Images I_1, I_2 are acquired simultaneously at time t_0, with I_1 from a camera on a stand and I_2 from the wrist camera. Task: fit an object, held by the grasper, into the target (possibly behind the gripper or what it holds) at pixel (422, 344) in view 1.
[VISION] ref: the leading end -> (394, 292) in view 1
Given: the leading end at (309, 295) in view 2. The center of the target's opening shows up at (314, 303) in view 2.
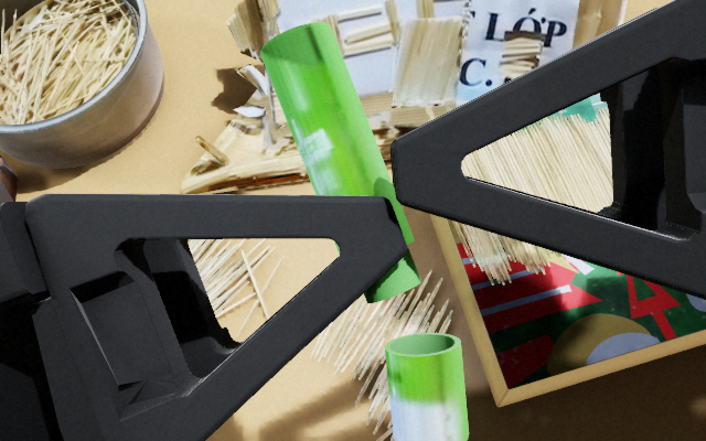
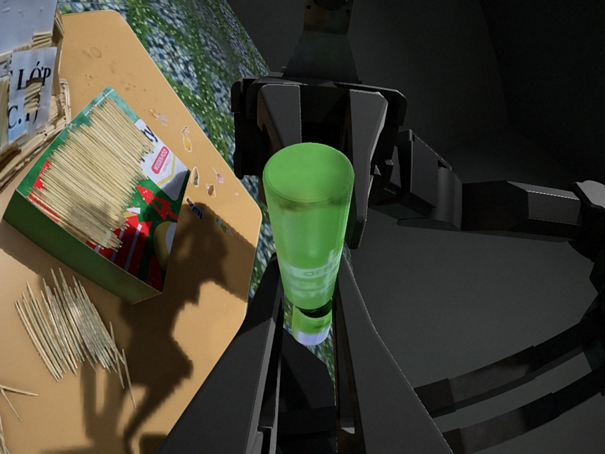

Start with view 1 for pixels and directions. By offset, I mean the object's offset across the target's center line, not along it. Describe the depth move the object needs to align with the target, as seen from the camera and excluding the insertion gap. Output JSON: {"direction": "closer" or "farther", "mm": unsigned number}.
{"direction": "closer", "mm": 4}

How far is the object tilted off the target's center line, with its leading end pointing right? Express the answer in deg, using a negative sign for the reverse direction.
16

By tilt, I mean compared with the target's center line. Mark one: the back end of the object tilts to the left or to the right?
left
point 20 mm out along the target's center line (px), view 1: (414, 265)
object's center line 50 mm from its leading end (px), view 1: (321, 106)
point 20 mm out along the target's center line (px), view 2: (319, 274)
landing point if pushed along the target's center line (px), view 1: (399, 341)
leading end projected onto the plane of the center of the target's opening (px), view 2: (306, 313)

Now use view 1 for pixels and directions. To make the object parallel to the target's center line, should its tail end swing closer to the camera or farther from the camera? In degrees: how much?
closer, 5°

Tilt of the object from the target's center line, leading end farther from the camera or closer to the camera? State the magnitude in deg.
closer, 5°

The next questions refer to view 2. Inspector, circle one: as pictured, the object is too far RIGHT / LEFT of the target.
Left

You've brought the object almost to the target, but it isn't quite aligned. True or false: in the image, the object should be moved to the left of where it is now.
False
